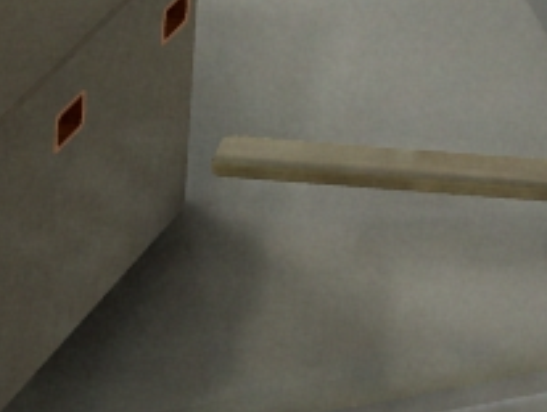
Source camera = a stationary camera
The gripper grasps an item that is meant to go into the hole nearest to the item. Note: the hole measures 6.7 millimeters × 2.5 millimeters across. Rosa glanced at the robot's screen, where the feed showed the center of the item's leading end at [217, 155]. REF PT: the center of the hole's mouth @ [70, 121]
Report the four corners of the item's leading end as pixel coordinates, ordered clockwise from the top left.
[224, 133], [225, 148], [210, 177], [210, 162]
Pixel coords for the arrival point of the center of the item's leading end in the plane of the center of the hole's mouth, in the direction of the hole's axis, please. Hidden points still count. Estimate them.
[99, 138]
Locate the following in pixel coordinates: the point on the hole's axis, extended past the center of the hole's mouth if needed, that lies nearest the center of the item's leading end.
[190, 138]
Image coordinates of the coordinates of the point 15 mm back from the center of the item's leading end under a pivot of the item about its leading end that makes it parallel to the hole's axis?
[407, 182]
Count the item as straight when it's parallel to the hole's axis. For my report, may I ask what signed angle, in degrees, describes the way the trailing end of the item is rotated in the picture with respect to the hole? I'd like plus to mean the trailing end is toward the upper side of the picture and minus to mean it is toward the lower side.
+3.9°
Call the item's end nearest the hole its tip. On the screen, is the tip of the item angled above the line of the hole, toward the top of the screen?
No
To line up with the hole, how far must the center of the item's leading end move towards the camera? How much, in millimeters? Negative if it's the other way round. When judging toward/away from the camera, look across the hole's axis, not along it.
9.6
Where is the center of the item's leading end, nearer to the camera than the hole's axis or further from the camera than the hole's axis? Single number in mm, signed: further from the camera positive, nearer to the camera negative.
9.6
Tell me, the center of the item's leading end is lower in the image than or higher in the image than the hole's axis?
lower
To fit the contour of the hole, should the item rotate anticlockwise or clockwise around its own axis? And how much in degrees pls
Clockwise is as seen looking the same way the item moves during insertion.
8.2° clockwise
